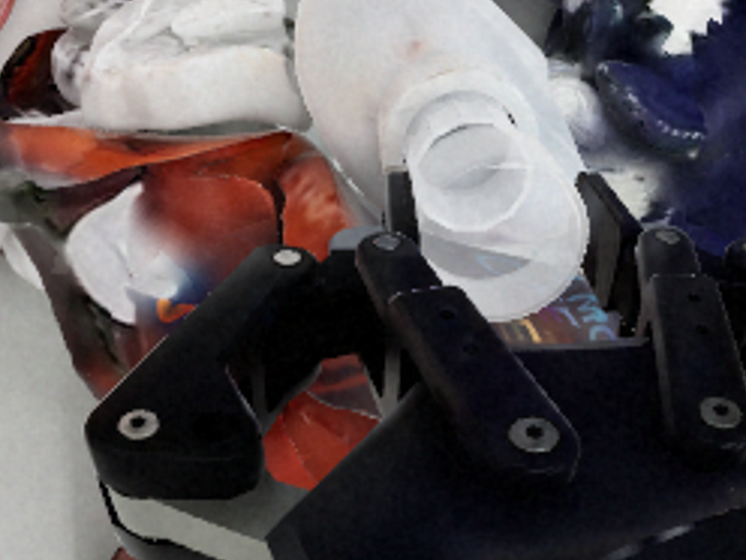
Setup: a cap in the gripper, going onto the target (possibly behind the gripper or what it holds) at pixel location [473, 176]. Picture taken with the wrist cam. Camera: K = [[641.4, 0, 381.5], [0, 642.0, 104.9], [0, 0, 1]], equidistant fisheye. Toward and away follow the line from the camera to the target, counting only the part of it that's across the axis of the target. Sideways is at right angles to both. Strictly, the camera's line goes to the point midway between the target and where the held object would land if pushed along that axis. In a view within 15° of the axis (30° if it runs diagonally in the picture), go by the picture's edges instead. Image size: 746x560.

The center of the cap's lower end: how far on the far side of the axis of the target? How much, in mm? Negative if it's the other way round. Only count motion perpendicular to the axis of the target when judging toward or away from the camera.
-3.6

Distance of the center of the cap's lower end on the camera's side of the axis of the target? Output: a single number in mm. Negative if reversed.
+3.6
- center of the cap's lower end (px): (486,207)
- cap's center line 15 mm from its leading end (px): (495,227)
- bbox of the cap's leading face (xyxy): [403, 125, 566, 281]
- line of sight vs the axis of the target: 24.1°
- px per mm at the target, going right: 3.1
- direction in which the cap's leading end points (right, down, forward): [-0.01, -0.20, 0.98]
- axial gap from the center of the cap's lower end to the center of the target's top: 30.4 mm
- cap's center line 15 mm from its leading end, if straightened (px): (496,232)
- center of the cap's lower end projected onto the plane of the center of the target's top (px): (469,166)
